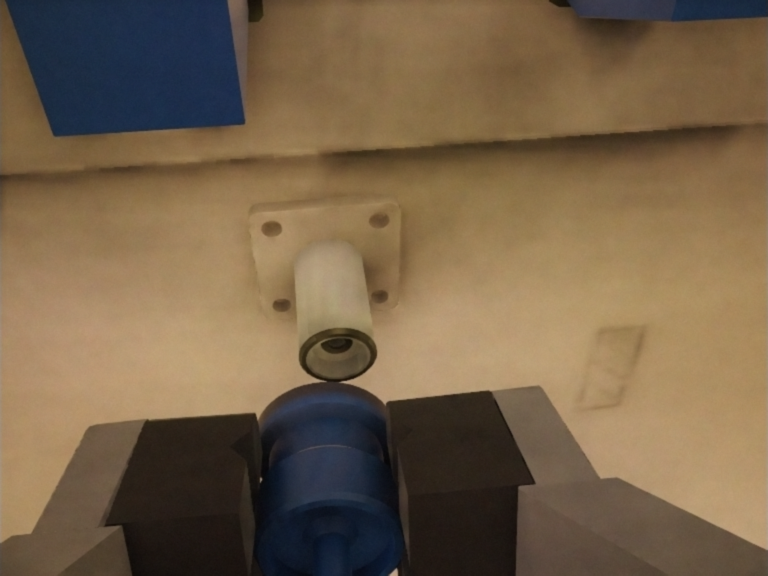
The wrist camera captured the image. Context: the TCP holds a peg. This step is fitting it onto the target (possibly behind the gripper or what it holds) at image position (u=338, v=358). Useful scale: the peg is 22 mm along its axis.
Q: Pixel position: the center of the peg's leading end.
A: [325, 433]

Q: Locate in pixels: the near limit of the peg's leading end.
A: [319, 378]

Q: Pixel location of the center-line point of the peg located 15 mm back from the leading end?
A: [331, 552]

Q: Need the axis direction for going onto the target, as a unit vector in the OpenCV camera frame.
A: [-0.12, -0.69, 0.72]

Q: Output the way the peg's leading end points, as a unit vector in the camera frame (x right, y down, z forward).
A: [-0.10, -0.51, 0.85]

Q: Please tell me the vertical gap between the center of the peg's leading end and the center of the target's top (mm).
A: 6.7 mm

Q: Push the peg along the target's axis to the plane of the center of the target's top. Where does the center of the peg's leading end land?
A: [321, 383]

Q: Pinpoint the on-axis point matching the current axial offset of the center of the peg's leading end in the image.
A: [343, 409]

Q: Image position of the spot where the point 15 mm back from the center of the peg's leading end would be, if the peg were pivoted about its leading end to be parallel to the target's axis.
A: [336, 573]

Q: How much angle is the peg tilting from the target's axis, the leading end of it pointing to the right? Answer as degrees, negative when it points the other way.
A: +1

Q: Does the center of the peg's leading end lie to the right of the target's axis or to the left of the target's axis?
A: Left

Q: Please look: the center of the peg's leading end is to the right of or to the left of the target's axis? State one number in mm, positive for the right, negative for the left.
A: -2.1

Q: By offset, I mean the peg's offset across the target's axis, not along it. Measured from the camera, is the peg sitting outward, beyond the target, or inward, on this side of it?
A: Outward

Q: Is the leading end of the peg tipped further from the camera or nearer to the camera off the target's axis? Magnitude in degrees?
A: Further, 13 deg
